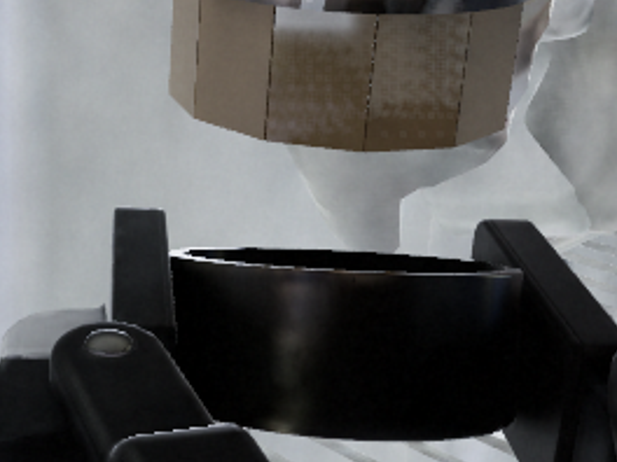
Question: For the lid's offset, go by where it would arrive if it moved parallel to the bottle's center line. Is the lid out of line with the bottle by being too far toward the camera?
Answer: No
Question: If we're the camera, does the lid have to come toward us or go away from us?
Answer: toward us
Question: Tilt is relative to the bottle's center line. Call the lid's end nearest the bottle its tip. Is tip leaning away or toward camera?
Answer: away
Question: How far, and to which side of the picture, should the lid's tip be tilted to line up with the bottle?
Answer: 3° to the right
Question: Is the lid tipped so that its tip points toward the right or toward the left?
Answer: Its tip points toward the left.
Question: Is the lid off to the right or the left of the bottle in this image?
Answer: The right
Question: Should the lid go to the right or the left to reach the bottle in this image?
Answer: The left
